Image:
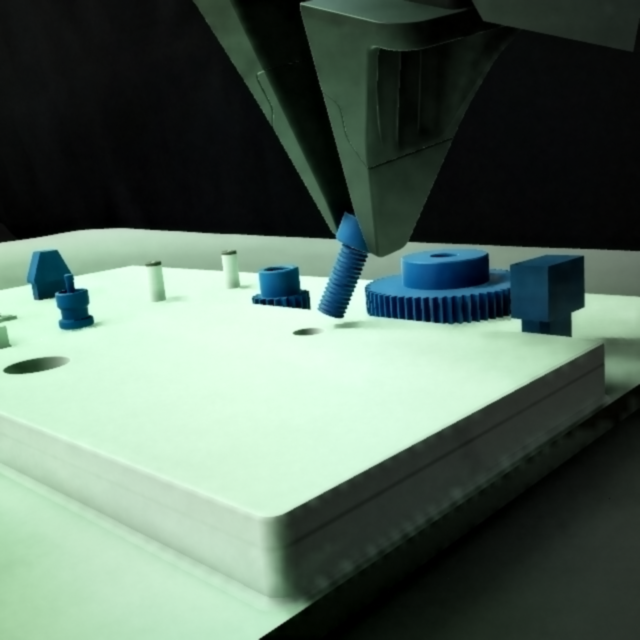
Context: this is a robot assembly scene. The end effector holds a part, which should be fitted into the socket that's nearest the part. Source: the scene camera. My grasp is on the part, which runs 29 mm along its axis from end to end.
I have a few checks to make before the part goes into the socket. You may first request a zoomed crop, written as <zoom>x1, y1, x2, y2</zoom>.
<zoom>260, 200, 430, 370</zoom>
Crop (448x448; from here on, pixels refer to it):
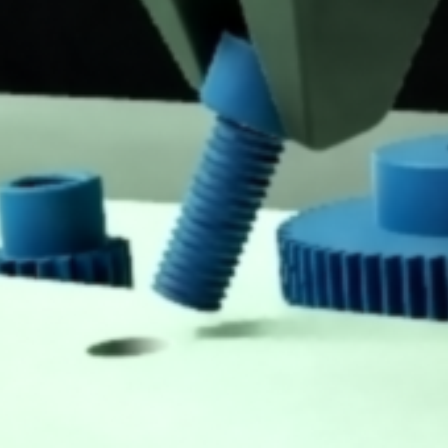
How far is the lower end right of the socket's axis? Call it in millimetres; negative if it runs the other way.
6.3
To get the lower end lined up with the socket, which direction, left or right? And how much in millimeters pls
6.3 mm left
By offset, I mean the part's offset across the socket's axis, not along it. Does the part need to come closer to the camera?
Yes.
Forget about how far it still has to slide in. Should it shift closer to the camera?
Yes
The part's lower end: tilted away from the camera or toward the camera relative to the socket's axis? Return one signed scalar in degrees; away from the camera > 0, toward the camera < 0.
3.0
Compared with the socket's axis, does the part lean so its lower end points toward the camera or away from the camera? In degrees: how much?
3.0° away
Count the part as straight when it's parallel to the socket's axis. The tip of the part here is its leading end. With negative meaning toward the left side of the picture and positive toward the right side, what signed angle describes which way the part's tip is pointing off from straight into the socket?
-25.3°
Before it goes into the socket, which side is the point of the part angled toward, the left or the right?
It's angled toward the left.
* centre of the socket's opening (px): (129, 346)
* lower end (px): (185, 297)
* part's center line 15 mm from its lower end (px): (234, 168)
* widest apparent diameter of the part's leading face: 75 px
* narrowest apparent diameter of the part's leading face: 17 px
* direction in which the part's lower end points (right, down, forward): [-0.35, 0.91, 0.23]
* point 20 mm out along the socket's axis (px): (112, 158)
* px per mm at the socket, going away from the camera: 2.1
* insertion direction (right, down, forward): [0.09, 0.97, 0.21]
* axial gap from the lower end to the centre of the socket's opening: 3.7 mm
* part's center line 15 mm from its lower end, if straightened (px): (172, 159)
